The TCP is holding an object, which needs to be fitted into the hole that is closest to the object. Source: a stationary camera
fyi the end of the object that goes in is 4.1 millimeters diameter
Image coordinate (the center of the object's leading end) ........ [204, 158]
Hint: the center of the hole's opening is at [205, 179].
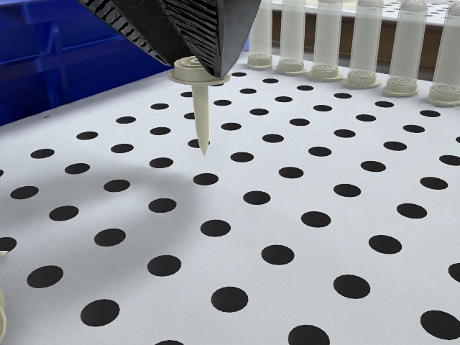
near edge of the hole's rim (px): [206, 185]
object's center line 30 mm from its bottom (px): [199, 84]
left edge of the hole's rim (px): [192, 179]
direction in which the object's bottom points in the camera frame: [0.04, 0.88, 0.48]
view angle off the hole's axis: 61°
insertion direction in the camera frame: [0.01, 0.88, 0.47]
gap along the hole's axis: 9.0 mm
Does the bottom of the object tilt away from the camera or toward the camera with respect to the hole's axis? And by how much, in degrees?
away, 1°
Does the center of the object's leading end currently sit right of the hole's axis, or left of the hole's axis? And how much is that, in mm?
left, 0.1 mm
